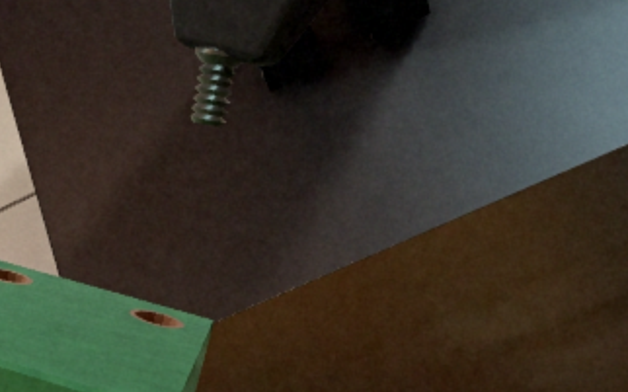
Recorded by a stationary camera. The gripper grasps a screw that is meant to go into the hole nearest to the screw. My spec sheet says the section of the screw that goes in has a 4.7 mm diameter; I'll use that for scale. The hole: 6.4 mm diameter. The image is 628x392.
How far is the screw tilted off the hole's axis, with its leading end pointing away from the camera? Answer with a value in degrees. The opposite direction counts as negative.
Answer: -2

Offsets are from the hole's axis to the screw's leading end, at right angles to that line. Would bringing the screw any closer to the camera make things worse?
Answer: Yes

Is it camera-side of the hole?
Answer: Yes.
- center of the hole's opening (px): (156, 318)
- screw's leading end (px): (206, 124)
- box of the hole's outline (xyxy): [134, 310, 179, 326]
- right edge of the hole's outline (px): (179, 324)
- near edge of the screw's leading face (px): (206, 124)
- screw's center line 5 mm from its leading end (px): (214, 87)
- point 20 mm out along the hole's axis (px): (191, 183)
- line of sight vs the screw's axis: 90°

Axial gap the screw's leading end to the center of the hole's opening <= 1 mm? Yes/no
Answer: no
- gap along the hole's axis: 29 mm
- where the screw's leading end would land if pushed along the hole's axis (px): (154, 325)
